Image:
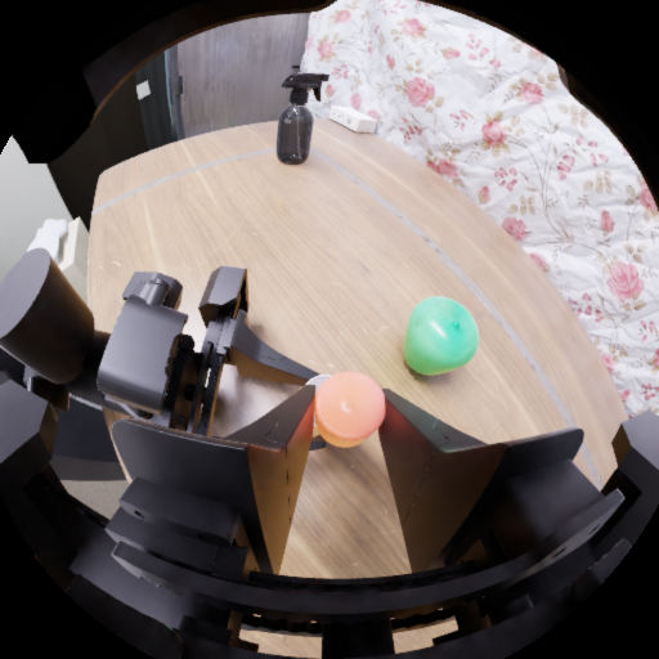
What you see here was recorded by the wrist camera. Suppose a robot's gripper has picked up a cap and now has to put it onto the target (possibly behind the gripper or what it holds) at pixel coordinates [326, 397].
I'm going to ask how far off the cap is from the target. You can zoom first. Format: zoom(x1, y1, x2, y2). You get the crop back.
zoom(230, 320, 400, 490)
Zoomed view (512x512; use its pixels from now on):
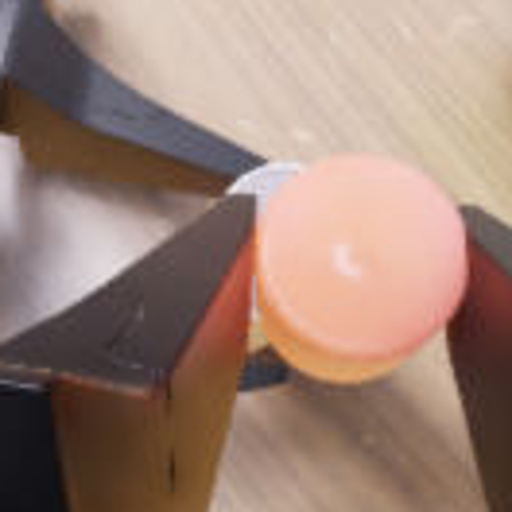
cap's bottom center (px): [346, 294]
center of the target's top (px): [289, 232]
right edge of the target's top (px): [361, 234]
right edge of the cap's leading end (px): [434, 291]
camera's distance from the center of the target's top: 13.0 cm
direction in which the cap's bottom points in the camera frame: [-0.03, 0.53, 0.85]
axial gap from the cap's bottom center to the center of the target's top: 10 mm
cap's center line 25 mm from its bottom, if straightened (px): [391, 262]
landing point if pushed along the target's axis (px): [332, 303]
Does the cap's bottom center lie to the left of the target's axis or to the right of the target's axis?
right
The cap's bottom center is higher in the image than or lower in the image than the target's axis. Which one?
lower
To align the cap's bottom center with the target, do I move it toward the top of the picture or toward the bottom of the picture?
up
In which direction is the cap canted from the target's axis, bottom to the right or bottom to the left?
right
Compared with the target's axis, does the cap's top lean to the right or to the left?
left
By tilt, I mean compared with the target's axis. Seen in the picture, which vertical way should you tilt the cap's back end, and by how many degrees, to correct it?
Down, 3°
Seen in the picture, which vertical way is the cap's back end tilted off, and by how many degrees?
Up, 3°
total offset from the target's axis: 14 mm
